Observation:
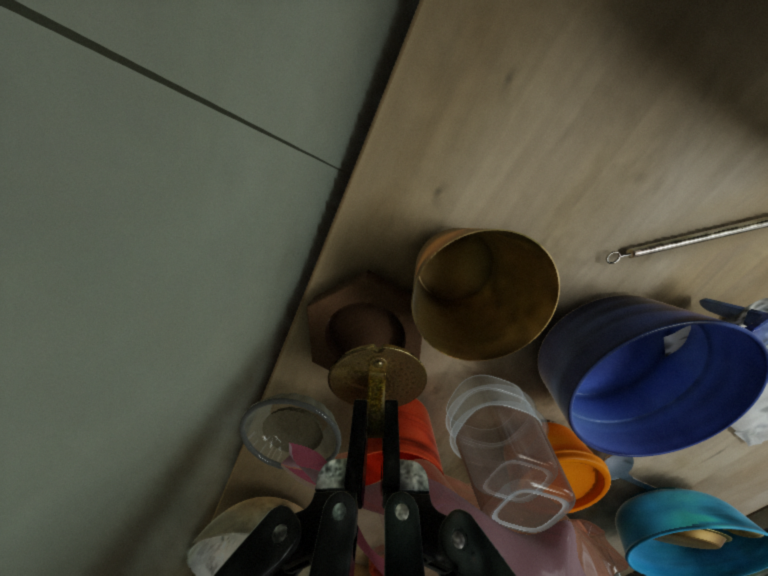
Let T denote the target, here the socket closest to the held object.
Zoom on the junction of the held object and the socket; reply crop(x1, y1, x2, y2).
crop(260, 230, 470, 440)
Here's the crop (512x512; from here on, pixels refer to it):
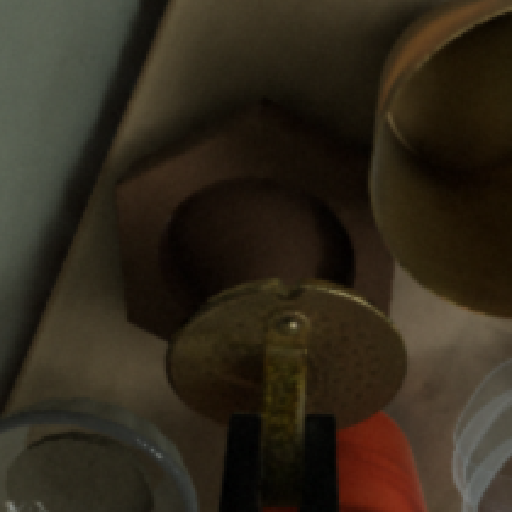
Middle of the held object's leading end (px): [287, 357]
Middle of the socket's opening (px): [256, 265]
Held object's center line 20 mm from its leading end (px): [289, 434]
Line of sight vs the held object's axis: 53°
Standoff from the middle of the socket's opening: 34 mm
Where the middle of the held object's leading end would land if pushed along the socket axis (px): [294, 277]

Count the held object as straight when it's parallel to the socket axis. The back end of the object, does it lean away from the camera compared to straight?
Yes

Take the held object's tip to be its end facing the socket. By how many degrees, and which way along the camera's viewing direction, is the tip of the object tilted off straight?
10° toward the camera

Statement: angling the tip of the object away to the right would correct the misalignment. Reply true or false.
true

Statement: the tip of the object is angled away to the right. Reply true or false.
false

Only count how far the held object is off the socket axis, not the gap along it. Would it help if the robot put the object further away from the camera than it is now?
No

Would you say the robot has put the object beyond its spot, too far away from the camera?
Yes
